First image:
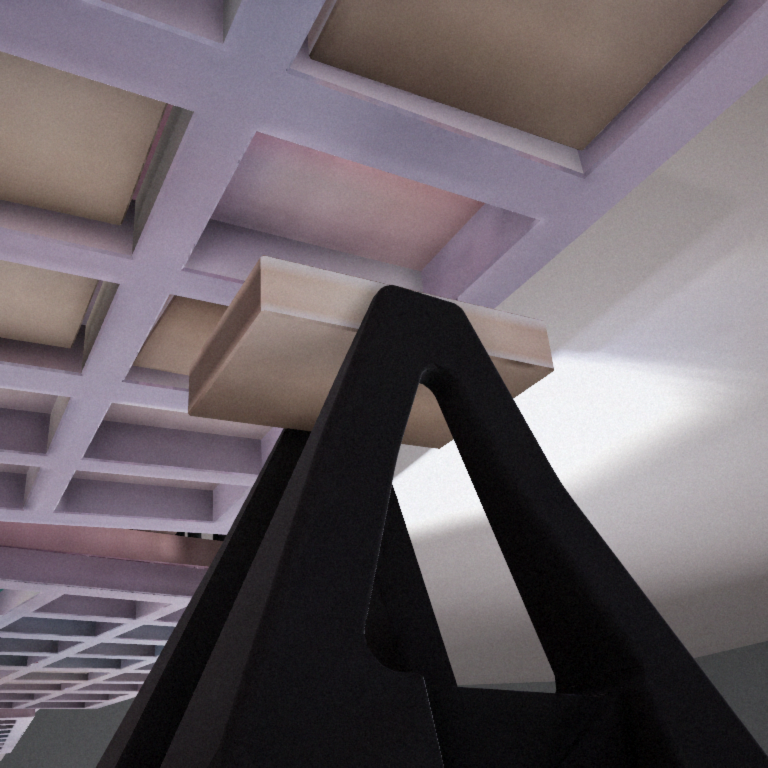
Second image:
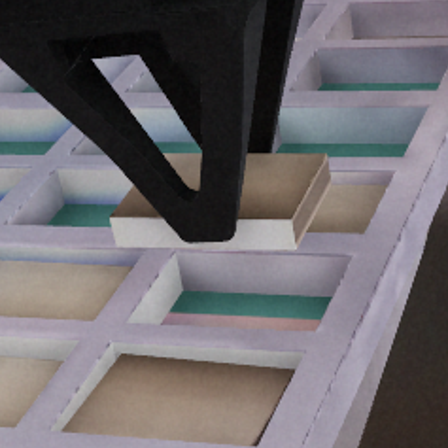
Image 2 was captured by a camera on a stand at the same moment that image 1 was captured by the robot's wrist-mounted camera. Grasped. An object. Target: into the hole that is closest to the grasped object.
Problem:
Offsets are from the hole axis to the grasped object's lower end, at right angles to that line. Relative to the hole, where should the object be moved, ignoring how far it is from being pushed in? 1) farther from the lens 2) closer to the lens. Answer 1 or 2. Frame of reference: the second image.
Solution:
2

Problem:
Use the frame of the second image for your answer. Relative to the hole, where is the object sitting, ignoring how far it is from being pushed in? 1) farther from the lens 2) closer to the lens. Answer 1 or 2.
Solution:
1
